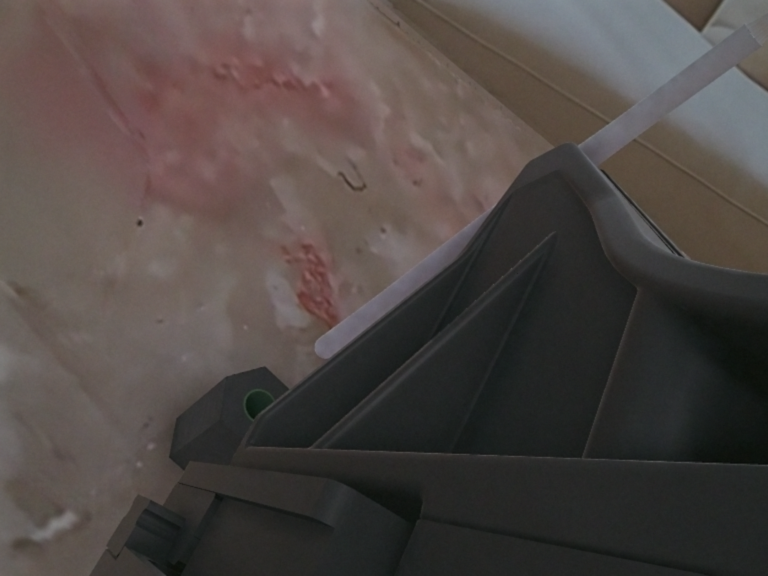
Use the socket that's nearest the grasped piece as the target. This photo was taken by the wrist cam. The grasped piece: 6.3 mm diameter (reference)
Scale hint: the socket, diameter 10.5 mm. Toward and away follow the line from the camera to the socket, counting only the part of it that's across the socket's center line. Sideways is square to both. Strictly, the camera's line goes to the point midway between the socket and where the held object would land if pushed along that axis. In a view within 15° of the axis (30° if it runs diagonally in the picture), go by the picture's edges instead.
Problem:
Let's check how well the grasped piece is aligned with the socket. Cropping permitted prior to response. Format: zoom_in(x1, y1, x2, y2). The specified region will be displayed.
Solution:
zoom_in(190, 250, 400, 460)
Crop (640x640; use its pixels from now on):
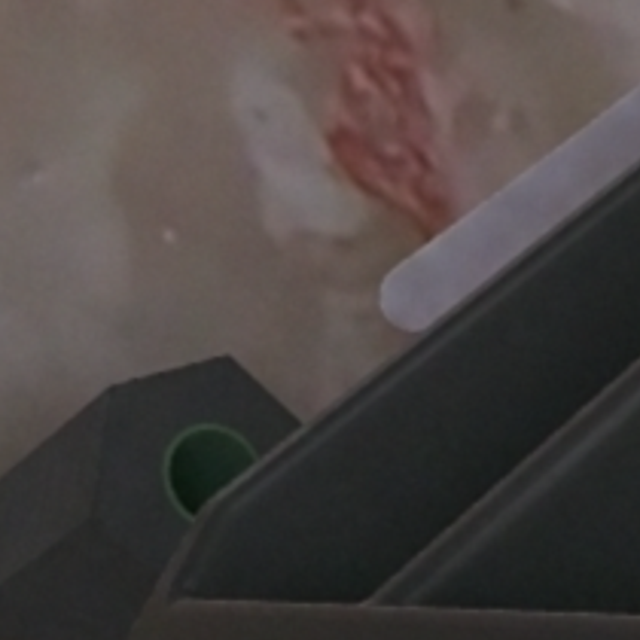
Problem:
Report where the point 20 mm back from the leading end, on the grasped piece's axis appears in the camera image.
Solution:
(519, 220)
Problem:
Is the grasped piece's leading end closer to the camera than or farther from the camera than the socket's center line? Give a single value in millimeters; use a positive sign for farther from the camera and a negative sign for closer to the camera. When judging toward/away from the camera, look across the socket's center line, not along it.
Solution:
-0.4
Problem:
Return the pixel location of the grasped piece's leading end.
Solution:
(396, 309)
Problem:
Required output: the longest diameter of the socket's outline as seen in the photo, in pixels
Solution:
100
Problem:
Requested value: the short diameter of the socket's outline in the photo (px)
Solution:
86
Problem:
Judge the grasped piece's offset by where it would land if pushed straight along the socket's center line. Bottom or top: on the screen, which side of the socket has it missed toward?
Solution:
top
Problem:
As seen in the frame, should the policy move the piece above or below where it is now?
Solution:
Below
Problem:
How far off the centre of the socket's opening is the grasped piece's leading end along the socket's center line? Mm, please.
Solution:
41.6 mm
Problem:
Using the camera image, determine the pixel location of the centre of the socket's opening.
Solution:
(214, 476)
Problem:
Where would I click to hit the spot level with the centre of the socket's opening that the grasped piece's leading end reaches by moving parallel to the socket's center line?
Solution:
(196, 456)
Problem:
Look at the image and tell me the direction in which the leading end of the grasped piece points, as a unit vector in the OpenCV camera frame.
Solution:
[-0.59, 0.44, 0.68]
